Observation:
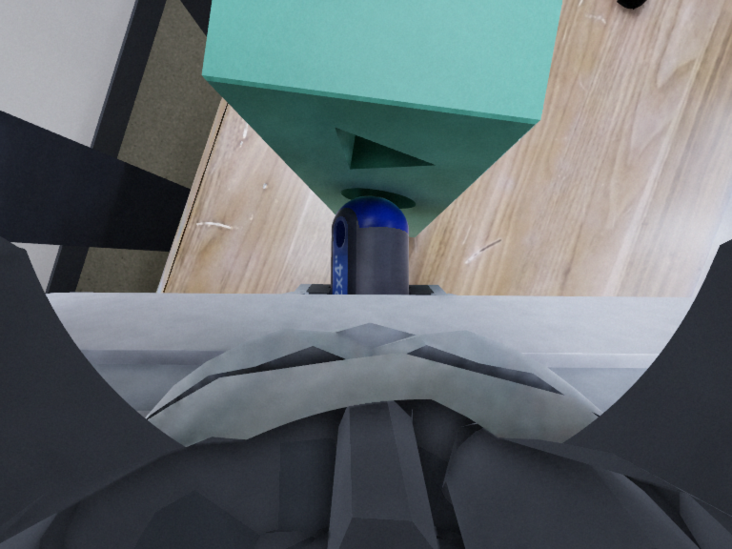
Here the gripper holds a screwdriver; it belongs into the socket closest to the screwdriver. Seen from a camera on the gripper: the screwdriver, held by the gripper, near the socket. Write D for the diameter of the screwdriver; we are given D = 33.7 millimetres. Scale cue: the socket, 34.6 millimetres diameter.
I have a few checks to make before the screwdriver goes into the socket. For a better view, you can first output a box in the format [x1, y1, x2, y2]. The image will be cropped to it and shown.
[280, 180, 440, 340]
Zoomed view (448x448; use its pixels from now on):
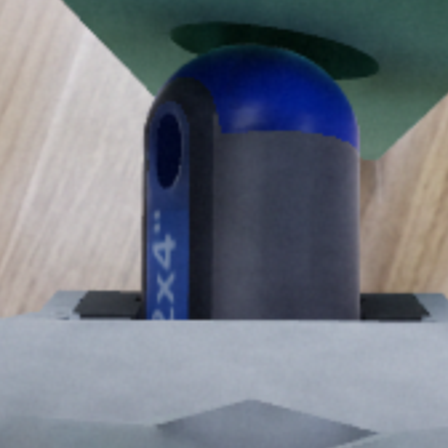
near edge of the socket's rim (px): (280, 28)
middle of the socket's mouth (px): (274, 53)
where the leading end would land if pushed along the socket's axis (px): (253, 45)
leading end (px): (251, 55)
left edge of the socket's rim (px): (168, 36)

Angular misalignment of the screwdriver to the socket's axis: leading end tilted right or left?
left

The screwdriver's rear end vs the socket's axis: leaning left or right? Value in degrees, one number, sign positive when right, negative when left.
9

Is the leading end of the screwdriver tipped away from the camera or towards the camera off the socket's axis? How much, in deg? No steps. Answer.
away, 8°

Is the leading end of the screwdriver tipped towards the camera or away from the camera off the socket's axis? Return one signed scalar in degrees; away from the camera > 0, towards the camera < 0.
8

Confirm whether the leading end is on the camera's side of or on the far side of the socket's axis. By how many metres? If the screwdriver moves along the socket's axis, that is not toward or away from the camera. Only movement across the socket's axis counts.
camera's side, 0.004 m

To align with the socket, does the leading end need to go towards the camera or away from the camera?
away
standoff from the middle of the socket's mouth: 0.002 m
